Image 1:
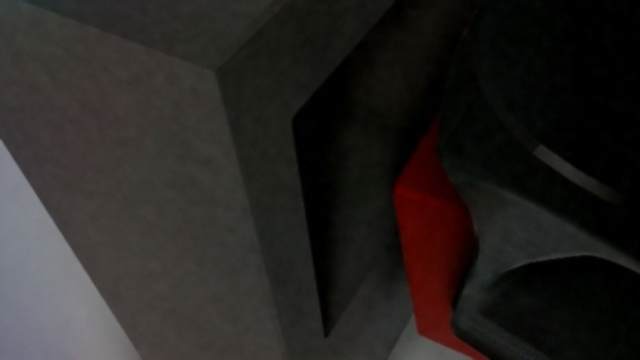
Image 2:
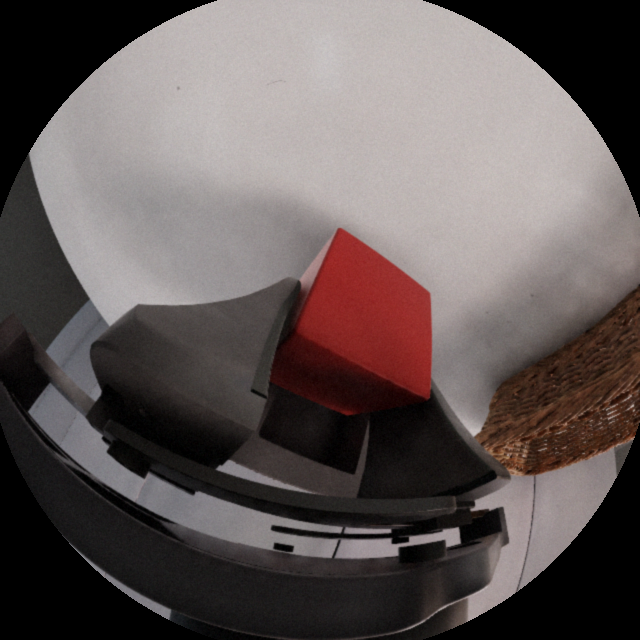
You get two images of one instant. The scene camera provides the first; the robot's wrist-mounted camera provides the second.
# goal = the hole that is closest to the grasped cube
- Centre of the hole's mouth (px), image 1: (397, 136)
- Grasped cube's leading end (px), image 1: (459, 173)
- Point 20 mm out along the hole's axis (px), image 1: (519, 181)
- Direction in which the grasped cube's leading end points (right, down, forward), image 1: [-0.84, -0.29, 0.45]
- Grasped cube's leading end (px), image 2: (318, 351)
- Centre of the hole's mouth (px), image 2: (327, 409)
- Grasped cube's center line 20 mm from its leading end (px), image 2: (339, 336)
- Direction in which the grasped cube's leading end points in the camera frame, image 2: [-0.45, 0.42, 0.79]
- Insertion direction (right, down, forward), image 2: [-0.49, 0.48, 0.73]
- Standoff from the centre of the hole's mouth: 5.3 mm
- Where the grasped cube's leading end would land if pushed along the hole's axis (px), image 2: (313, 355)
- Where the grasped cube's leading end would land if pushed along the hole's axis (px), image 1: (434, 164)
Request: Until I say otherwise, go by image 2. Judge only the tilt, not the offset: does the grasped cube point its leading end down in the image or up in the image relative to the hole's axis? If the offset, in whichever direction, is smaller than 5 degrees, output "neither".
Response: neither
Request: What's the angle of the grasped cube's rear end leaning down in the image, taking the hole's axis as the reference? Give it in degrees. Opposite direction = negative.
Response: 2.6
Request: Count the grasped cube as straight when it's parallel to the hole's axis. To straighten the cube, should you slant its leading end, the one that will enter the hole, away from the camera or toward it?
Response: toward
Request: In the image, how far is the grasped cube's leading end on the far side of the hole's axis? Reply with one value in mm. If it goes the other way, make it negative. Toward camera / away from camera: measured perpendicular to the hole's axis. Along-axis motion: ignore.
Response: 8.7
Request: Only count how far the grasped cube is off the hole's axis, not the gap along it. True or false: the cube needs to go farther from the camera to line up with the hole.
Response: False
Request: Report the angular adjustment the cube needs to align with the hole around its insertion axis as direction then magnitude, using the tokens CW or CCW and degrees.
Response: CW 4.5
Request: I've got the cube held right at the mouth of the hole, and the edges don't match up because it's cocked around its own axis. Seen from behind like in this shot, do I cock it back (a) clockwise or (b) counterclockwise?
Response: a
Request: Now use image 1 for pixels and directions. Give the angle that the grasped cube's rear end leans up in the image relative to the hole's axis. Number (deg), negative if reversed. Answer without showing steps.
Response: 3.7
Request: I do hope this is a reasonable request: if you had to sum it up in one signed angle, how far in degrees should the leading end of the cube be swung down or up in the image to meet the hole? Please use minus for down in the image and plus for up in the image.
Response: +3.7°
